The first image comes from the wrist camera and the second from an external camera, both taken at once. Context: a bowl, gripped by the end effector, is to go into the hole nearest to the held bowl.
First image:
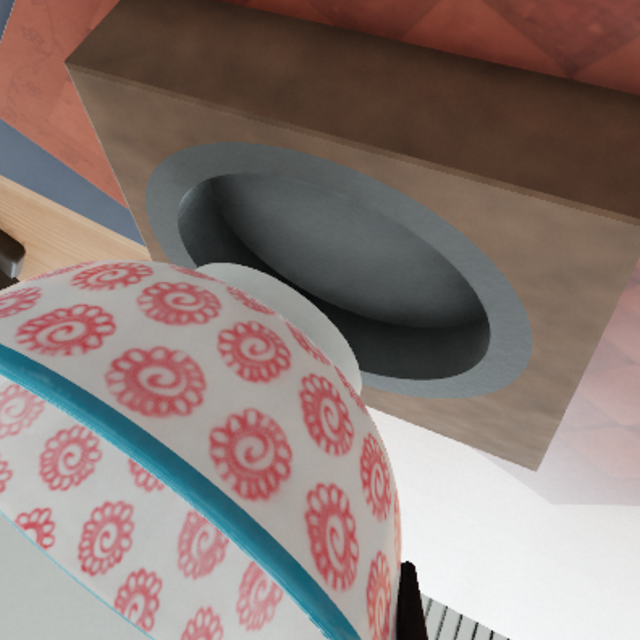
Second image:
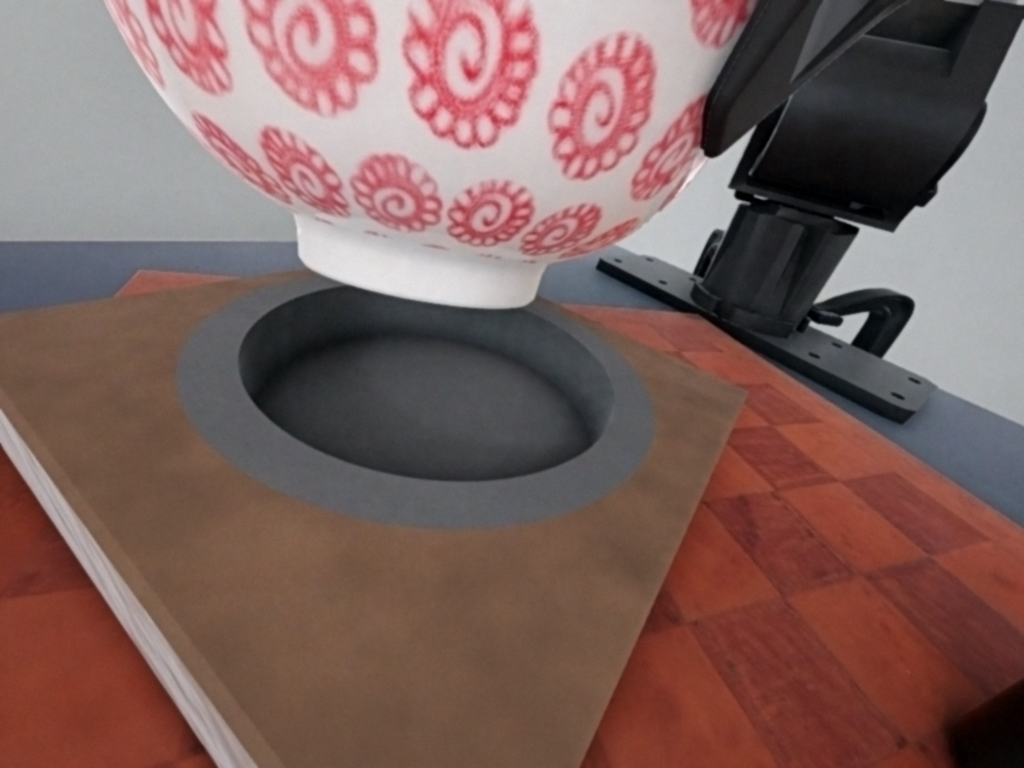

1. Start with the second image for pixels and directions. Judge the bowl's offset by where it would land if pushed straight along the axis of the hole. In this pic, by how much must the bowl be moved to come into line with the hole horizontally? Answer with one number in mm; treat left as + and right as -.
-6.8 mm
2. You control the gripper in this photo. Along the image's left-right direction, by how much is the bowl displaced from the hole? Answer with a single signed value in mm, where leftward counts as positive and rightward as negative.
+6.8 mm
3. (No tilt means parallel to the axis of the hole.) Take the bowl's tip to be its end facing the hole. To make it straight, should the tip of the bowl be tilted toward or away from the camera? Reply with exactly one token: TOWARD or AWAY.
AWAY
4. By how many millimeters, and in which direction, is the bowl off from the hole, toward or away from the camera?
3.0 mm away from the camera
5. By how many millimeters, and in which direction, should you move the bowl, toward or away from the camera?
3.0 mm toward the camera
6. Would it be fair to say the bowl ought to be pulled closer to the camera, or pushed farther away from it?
pulled
